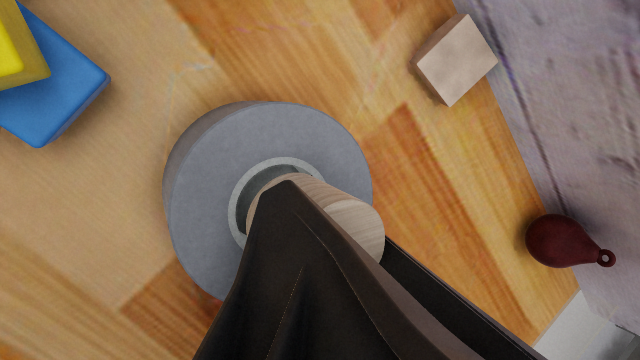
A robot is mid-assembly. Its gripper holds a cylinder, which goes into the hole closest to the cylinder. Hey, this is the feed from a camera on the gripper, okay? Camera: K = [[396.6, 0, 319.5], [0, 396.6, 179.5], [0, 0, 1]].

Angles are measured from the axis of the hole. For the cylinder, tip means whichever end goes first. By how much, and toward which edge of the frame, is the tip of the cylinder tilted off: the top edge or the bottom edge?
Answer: 5° toward the top edge

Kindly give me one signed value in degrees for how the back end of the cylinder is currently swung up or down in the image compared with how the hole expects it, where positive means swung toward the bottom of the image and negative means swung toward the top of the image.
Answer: +5°

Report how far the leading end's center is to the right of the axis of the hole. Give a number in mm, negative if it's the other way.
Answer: -0.4

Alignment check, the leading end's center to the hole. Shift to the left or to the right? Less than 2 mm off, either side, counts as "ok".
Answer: ok

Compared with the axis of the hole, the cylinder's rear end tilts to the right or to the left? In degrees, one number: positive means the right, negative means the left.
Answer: +8

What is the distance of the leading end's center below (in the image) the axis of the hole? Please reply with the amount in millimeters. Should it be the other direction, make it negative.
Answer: +0.1

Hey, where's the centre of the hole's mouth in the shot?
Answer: [282, 210]

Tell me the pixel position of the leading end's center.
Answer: [290, 217]

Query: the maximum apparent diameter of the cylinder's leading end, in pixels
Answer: 95 px

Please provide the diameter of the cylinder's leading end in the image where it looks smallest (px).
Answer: 77 px

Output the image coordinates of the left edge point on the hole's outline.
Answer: [235, 215]

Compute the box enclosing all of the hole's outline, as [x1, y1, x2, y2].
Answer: [235, 164, 324, 254]

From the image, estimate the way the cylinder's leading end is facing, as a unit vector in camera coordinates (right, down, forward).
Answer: [-0.53, -0.26, 0.81]

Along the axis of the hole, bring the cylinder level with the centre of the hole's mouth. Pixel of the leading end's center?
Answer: [280, 210]
